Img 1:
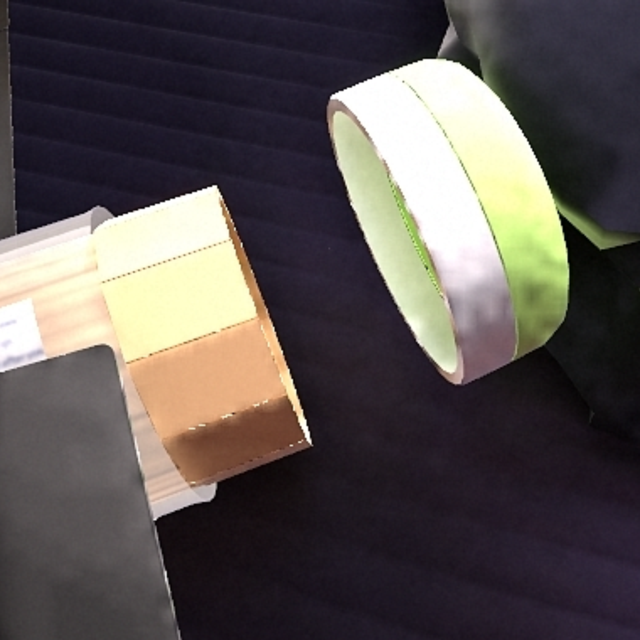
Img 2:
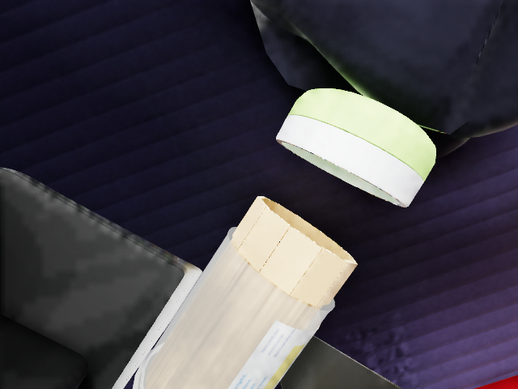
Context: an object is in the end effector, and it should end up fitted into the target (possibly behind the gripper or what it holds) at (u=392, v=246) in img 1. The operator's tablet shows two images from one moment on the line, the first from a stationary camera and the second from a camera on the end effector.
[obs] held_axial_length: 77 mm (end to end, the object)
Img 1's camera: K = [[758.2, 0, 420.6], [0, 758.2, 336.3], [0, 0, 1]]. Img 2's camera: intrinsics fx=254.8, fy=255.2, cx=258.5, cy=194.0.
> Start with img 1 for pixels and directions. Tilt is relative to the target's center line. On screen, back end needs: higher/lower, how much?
Lower, 5°
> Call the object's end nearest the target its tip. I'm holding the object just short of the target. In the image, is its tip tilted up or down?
Down
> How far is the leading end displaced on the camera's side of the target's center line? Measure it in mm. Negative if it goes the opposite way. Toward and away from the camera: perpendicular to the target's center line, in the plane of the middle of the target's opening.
-1.1
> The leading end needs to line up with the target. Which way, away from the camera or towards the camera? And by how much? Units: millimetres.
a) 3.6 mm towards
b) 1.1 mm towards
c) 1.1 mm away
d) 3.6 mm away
b
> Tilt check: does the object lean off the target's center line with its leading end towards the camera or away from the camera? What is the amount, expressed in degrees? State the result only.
Towards, 1°
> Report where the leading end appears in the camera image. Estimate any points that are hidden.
x=264, y=317
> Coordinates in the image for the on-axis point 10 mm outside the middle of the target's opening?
x=329, y=274
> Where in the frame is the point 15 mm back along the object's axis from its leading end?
x=162, y=353
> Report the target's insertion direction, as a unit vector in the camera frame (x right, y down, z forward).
[0.89, -0.42, 0.16]
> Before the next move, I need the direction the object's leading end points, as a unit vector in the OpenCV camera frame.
[0.93, -0.34, 0.14]
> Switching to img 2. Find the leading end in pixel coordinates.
x=305, y=227
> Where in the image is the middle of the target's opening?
x=336, y=172
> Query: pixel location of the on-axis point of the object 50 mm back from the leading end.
x=228, y=340
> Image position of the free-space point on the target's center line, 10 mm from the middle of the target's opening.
x=321, y=199
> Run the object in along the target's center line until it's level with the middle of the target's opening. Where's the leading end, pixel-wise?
x=337, y=173
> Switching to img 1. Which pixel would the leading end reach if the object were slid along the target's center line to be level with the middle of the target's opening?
x=396, y=258
